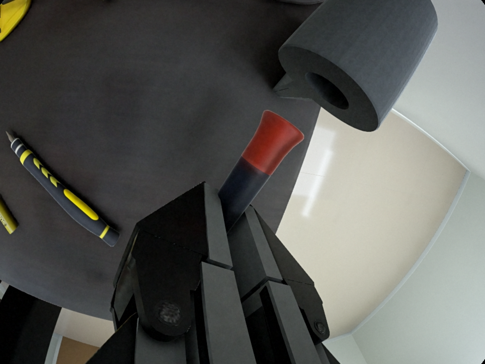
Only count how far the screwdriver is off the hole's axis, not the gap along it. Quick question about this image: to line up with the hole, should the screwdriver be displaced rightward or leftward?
It should be displaced rightward.

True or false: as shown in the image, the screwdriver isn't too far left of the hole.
False

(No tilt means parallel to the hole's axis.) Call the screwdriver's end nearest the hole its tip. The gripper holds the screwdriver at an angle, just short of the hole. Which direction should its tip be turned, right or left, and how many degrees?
Right, 5 degrees

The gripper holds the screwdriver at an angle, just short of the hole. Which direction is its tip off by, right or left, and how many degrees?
Left, 5 degrees

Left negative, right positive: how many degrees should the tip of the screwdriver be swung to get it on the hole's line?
5°
